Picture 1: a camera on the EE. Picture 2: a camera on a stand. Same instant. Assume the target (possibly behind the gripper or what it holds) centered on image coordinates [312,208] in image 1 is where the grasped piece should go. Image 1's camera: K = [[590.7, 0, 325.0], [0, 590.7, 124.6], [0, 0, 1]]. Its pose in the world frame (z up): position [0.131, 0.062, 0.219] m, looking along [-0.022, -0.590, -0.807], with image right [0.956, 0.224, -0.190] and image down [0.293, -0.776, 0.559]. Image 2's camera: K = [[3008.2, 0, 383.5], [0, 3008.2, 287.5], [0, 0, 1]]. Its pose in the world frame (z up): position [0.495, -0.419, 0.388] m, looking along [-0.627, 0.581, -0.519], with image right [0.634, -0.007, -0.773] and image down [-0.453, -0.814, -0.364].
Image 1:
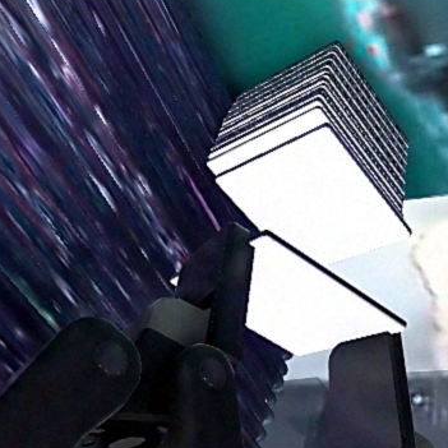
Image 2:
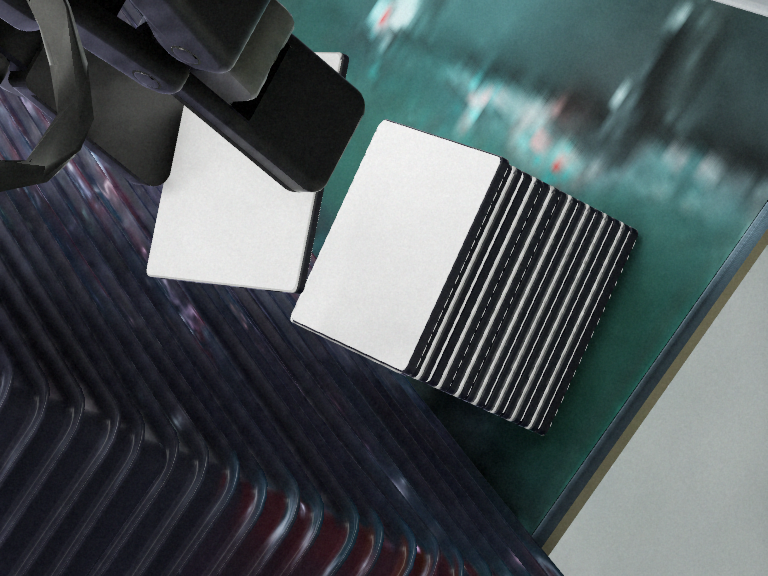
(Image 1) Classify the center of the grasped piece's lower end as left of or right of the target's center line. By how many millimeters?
0 mm
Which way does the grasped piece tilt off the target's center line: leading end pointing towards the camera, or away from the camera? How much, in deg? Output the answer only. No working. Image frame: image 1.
towards, 12.2 deg
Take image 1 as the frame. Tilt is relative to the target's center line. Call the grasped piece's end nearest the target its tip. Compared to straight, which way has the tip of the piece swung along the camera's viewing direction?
Toward the camera
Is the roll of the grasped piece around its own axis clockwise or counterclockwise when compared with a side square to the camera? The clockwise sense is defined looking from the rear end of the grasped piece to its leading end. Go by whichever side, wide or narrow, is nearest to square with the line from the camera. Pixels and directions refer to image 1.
clockwise
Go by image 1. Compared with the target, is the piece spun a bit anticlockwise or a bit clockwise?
anticlockwise
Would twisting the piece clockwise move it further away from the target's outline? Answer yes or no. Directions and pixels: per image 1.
No
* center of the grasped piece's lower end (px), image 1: (286, 297)
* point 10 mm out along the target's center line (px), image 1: (305, 230)
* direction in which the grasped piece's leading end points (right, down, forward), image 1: [0.22, -0.71, 0.66]
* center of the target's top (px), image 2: (392, 240)
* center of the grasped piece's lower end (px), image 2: (249, 169)
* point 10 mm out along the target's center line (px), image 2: (352, 221)
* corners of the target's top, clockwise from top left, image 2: (382, 116), (504, 155), (403, 374), (288, 320)
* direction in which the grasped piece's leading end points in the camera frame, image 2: [0.75, 0.19, 0.64]
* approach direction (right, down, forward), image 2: [0.77, 0.36, 0.52]
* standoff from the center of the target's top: 36 mm
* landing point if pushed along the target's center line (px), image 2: (393, 239)
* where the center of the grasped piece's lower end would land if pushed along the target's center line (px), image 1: (313, 208)
